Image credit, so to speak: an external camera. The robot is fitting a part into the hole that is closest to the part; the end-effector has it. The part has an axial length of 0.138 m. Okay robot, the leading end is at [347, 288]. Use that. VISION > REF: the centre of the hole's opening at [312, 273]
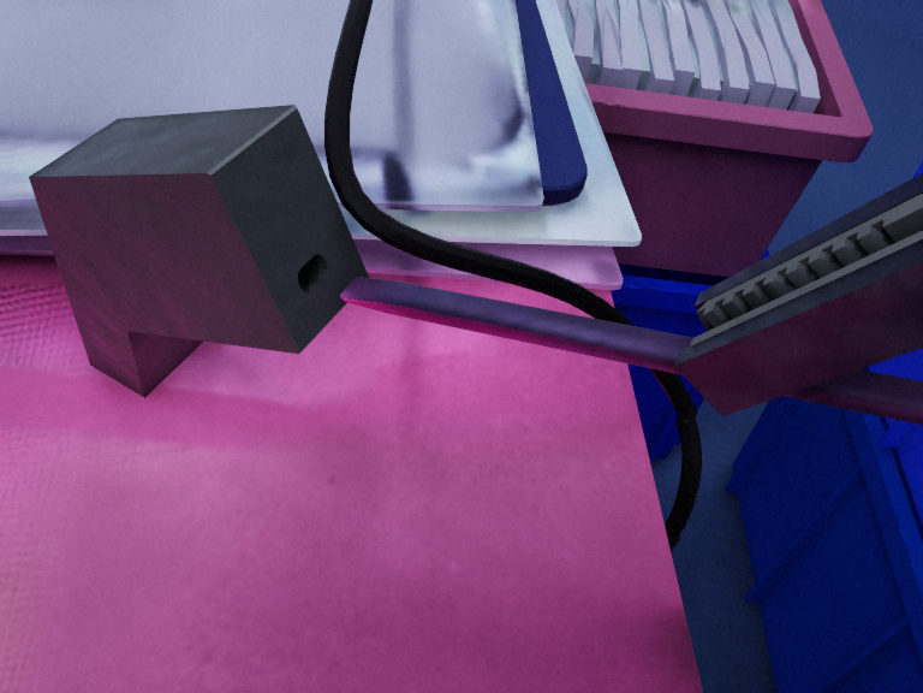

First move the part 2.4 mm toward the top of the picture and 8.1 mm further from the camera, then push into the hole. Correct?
Not yet. That move goes the wrong way. Tilt the part's tail end 6 degrees toward the top of the picture and 10 degrees nearer to the camera, pivoting on its leading end. Move the part 2.4 mm toward the top of the picture and 8.1 mm nearer to the camera. Then guide it straight in.
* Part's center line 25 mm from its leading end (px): [458, 310]
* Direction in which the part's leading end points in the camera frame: [-0.90, -0.19, 0.39]
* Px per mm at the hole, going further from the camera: 3.6
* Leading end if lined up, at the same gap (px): [320, 274]
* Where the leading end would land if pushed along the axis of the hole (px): [339, 287]
